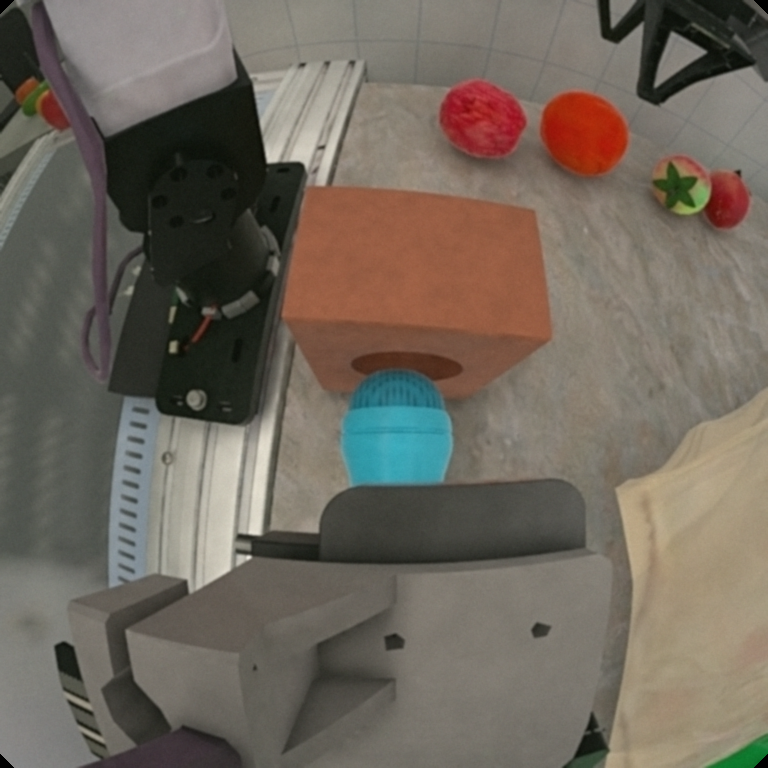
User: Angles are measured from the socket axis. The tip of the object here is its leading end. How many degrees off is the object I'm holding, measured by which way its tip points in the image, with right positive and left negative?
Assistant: -3°
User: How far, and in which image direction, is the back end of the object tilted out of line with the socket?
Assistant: 3° to the right
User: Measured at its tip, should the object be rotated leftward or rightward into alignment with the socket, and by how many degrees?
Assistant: Rightward, 3°
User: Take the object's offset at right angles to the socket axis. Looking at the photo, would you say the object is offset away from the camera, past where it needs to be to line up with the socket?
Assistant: Yes
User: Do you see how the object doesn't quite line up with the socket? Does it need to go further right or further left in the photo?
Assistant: It needs to go further right.
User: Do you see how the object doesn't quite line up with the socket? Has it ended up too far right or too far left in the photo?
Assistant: It's ended up too far left.
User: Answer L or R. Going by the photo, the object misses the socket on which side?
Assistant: L
